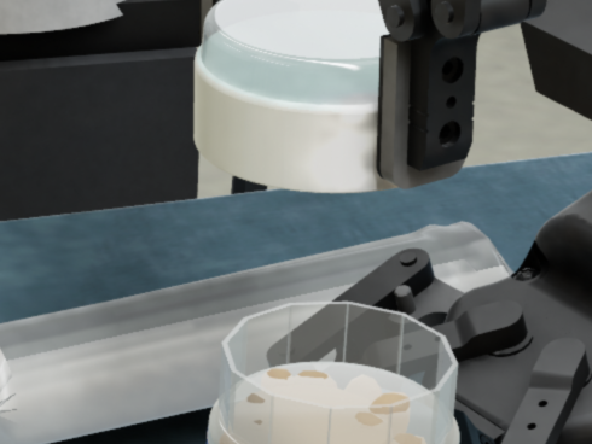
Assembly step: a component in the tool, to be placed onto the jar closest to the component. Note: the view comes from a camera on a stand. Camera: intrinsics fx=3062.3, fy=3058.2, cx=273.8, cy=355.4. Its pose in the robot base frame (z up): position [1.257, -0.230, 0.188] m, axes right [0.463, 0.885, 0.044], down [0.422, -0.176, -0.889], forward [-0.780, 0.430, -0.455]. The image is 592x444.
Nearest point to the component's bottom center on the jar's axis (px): (352, 135)
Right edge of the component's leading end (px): (466, 144)
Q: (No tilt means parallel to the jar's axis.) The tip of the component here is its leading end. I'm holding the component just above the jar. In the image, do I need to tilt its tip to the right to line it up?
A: No
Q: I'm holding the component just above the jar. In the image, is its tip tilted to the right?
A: Yes
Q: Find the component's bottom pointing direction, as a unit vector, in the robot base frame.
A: [0.02, 0.02, -1.00]
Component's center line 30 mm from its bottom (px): (333, 26)
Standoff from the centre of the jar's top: 60.6 mm
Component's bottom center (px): (330, 139)
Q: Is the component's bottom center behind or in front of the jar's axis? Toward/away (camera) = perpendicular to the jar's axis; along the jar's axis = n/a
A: In front
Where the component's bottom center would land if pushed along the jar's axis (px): (317, 356)
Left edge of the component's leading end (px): (194, 135)
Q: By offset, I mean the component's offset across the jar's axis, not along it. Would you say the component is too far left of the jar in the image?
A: Yes
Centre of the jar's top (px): (338, 352)
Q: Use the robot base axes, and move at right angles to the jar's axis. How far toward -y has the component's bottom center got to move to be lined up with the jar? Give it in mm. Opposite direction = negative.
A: -6.3
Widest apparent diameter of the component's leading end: 273 px
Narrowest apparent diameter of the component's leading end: 104 px
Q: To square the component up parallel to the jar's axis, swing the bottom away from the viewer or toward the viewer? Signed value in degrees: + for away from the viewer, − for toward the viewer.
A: 1
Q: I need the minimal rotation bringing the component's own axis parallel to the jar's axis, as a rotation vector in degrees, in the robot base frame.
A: [-1, 1, 0]
